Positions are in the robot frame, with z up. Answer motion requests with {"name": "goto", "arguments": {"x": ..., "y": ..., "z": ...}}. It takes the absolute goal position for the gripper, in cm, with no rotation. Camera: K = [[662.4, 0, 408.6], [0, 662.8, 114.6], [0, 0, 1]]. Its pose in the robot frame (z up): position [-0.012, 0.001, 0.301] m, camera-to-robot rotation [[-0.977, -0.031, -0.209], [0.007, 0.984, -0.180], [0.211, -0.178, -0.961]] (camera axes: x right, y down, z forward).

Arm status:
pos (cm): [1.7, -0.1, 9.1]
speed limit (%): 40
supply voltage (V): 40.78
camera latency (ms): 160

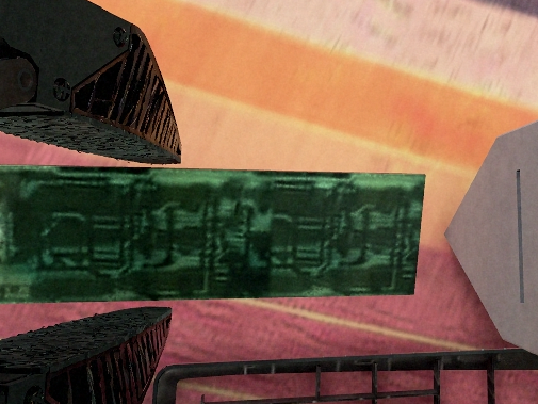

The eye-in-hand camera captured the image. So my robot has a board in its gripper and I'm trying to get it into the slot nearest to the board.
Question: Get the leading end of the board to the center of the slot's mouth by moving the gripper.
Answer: {"name": "goto", "arguments": {"x": -1.6, "y": -0.1, "z": 9.3}}
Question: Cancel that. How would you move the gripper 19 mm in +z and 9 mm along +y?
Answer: {"name": "goto", "arguments": {"x": 1.7, "y": 0.8, "z": 11.0}}
